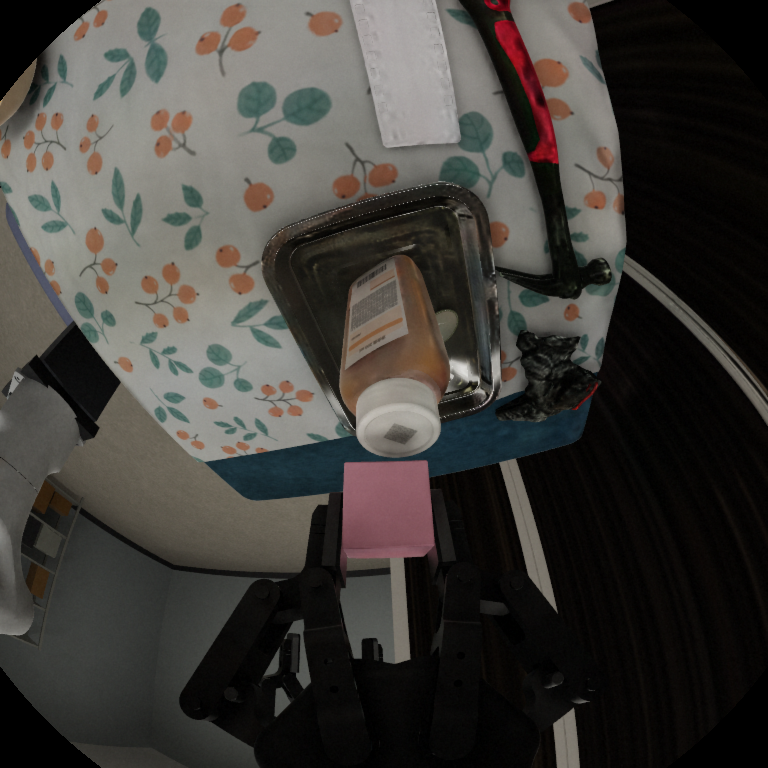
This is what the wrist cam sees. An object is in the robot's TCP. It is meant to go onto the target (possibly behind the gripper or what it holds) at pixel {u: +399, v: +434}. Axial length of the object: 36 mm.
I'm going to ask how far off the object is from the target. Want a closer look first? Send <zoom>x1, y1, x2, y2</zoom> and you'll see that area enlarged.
<zoom>280, 370, 540, 630</zoom>
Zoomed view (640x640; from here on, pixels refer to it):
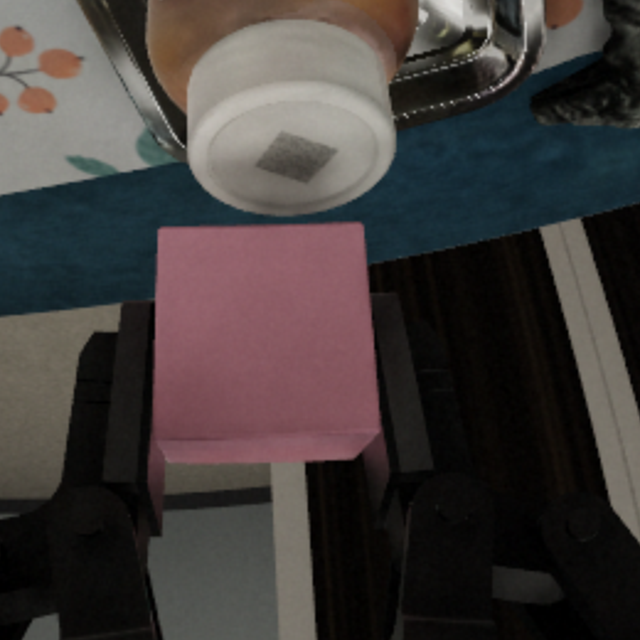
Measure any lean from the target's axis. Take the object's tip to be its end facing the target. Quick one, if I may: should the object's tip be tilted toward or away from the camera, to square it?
Away
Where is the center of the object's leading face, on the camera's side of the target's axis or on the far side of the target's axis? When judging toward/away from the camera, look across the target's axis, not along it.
far side
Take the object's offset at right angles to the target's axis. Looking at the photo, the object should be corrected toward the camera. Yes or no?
Yes
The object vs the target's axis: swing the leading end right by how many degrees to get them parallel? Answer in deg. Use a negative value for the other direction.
-1.1
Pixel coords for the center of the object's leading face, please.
[258, 258]
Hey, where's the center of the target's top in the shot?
[293, 159]
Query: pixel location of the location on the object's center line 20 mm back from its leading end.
[261, 362]
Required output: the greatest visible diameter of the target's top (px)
209
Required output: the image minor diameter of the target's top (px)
130
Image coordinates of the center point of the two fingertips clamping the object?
[261, 354]
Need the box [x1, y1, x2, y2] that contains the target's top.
[188, 87, 396, 218]
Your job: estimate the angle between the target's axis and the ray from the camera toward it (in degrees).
51.8
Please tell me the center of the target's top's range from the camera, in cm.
15.7 cm
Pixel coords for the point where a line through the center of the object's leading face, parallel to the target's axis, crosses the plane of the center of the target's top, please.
[254, 181]
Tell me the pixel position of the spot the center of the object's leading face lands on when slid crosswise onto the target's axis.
[299, 238]
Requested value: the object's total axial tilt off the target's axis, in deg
10.0
